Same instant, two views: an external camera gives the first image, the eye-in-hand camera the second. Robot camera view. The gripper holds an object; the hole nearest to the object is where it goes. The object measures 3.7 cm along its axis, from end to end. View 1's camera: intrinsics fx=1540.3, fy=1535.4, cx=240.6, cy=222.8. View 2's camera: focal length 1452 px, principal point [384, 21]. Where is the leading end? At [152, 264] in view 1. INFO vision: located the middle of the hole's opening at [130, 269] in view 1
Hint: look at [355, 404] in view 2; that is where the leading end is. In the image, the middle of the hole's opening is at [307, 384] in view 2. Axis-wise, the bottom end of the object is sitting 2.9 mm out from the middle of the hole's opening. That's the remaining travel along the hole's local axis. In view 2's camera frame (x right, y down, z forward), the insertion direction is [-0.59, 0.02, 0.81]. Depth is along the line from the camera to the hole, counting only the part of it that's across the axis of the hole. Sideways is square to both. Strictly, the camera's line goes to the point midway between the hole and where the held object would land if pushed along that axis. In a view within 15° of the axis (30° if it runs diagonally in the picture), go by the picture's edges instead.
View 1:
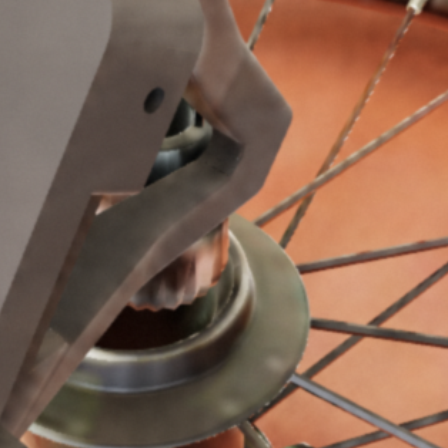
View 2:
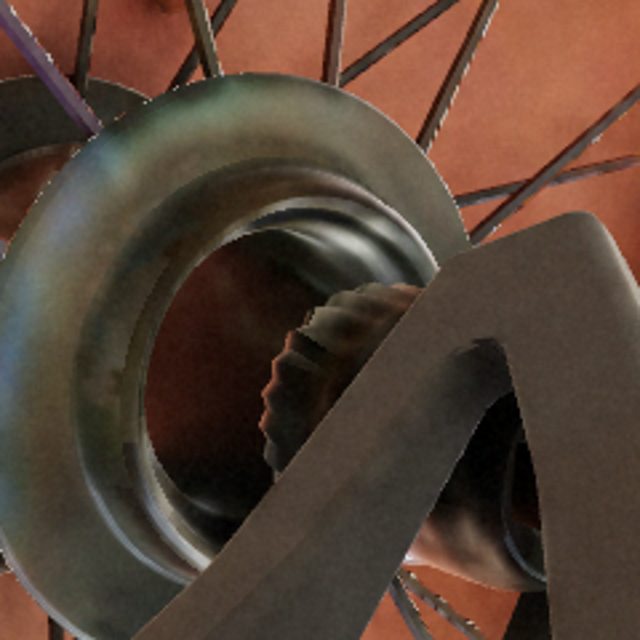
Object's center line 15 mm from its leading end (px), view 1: [153, 194]
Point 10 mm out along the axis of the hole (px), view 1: [129, 224]
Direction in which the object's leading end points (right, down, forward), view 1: [-0.04, 0.74, 0.67]
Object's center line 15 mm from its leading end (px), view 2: [454, 435]
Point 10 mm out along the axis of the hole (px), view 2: [367, 404]
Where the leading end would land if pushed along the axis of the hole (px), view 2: [338, 398]
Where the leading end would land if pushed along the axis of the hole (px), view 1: [152, 277]
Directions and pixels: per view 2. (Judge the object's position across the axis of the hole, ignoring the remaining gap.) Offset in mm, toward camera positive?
-4.0 mm
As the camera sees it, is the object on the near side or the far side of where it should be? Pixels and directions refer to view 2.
the far side
